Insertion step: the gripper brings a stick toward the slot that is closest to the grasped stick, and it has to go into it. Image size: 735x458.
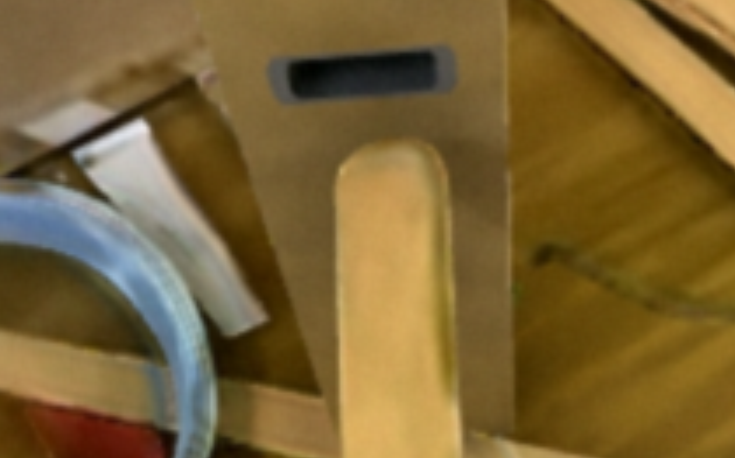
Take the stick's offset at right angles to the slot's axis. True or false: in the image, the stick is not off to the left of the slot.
True

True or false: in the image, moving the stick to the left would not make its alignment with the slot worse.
True

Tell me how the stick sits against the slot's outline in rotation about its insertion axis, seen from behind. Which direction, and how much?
Counterclockwise, 5.8 degrees

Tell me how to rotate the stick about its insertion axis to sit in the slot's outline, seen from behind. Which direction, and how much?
Clockwise, 5.8 degrees

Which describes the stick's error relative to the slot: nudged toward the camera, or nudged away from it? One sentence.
It's nudged away from the camera.

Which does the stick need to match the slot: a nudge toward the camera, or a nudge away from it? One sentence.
It needs a nudge toward the camera.
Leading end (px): (389, 140)
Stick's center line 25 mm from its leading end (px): (400, 409)
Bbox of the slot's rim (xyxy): [283, 49, 439, 100]
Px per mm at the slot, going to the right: 12.0
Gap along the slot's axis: 0.003 m
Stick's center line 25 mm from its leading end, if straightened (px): (398, 408)
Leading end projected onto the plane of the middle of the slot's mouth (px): (388, 105)
